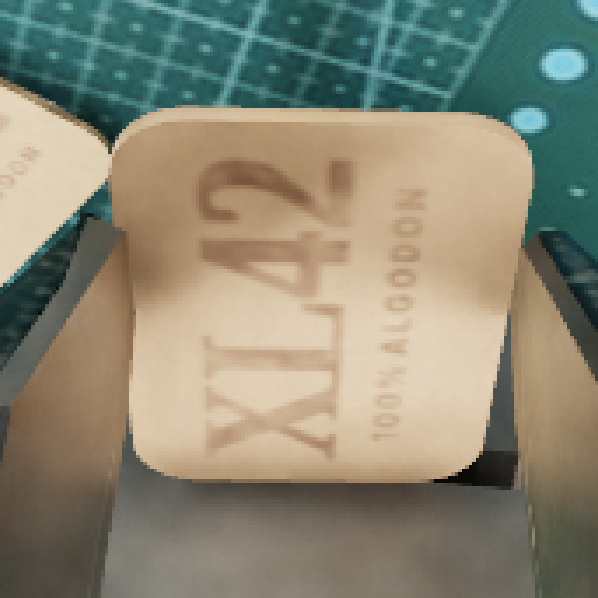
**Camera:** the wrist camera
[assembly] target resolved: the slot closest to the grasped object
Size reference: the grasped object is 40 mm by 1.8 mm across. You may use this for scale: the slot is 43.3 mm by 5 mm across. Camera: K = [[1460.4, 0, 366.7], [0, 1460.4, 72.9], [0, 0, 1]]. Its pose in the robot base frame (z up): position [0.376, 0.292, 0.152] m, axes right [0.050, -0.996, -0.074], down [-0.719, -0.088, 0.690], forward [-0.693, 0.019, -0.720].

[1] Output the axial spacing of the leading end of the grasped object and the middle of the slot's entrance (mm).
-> 1.3

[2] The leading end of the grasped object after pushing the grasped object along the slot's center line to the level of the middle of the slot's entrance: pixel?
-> (306, 480)

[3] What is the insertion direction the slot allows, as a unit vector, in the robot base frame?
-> [-1.00, 0.00, 0.00]

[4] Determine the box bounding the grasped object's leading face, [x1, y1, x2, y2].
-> [163, 466, 449, 482]

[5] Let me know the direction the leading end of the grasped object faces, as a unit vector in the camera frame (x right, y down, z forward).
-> [-0.06, 0.74, 0.67]

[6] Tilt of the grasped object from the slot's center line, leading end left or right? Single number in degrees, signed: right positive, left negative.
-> 0

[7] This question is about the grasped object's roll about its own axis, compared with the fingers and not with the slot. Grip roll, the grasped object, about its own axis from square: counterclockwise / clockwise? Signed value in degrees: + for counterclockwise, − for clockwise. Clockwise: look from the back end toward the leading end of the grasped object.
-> 1

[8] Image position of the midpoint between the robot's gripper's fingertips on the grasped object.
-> (319, 216)

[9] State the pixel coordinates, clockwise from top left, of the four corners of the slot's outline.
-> (167, 421), (520, 452), (520, 489), (160, 458)

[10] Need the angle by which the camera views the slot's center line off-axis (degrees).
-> 31

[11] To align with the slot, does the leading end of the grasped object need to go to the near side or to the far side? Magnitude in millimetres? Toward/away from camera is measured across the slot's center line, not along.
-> 3.6 mm to the far side

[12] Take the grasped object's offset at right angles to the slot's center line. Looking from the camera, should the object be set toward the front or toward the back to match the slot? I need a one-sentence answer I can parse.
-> It should be set toward the back.

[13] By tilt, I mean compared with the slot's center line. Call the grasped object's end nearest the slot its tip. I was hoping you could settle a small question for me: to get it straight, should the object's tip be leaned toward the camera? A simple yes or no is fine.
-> No

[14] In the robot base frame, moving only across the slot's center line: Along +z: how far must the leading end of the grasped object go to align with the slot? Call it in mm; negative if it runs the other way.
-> -3.8

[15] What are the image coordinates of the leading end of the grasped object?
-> (307, 474)

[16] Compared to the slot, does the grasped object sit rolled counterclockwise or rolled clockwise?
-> Counterclockwise

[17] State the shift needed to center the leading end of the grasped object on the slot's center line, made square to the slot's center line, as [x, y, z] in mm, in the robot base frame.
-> [0.0, -3.8, -3.8]

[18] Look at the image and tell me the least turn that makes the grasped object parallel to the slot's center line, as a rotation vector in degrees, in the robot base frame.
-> [0, -2, 0]

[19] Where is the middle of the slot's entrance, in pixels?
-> (341, 455)
